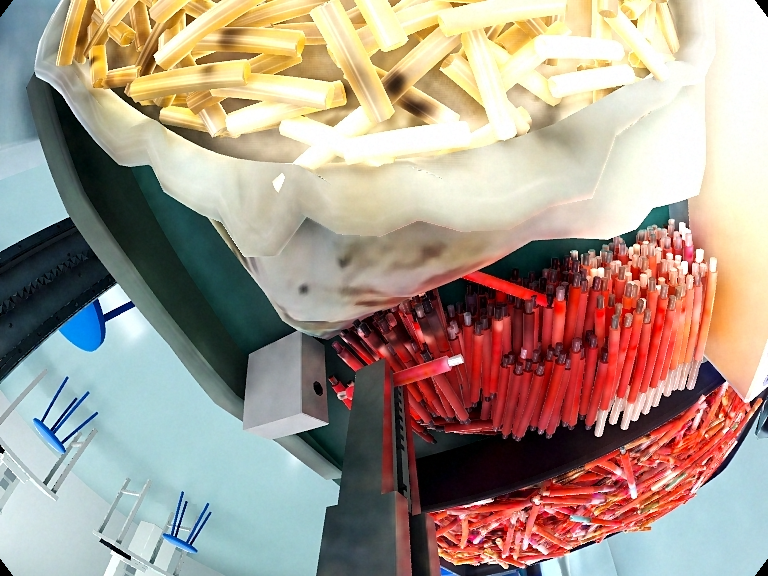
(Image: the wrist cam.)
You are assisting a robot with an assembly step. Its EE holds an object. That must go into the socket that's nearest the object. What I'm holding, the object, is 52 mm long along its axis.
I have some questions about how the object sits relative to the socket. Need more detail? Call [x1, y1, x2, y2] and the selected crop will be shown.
[280, 360, 380, 460]
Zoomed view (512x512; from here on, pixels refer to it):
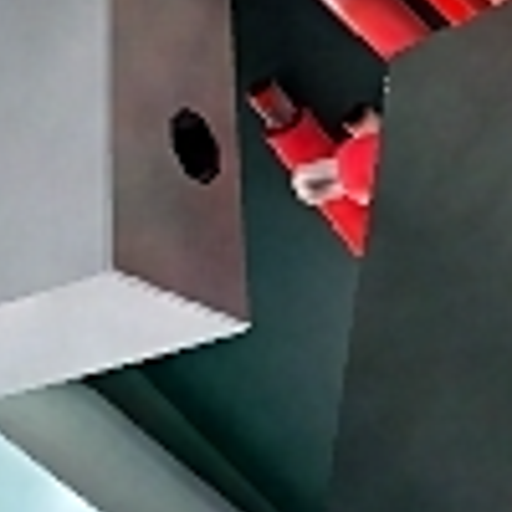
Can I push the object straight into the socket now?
No. Swing the object's rear end 3.1 degrees up in the image and 5.4 degrees away from the camera, pivoting on its leading end. Move the object 0.60 cm up in the image and 0.49 cm away from the camera. Then guide it straight in.
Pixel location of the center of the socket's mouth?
[195, 146]
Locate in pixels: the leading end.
[302, 186]
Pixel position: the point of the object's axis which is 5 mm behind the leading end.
[353, 172]
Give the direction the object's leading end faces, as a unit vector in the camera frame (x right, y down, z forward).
[-0.85, 0.38, 0.37]
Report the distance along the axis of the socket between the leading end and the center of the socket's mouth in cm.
1.13 cm
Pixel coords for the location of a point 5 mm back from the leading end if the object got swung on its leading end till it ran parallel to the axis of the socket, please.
[355, 167]
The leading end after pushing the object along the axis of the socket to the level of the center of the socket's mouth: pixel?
[190, 224]
